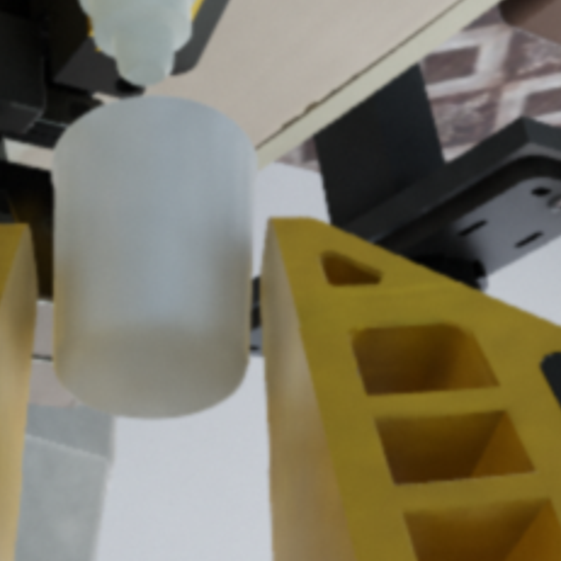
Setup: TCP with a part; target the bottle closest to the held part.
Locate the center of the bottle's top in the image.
(146, 76)
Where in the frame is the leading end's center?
(154, 166)
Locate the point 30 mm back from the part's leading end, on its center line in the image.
(150, 375)
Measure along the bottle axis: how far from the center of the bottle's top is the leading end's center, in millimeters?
13 mm
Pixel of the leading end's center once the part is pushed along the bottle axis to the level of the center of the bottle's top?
(145, 78)
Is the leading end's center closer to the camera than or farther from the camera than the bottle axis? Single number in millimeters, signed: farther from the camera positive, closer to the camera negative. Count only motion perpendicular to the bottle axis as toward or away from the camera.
1
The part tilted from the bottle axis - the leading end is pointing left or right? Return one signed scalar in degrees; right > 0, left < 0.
5
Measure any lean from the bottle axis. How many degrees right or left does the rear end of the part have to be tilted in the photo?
5° right.
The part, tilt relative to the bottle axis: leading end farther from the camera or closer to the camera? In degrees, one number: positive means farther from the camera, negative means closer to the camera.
16
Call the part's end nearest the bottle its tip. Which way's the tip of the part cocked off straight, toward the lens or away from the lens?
Away
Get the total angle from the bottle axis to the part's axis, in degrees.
16 degrees
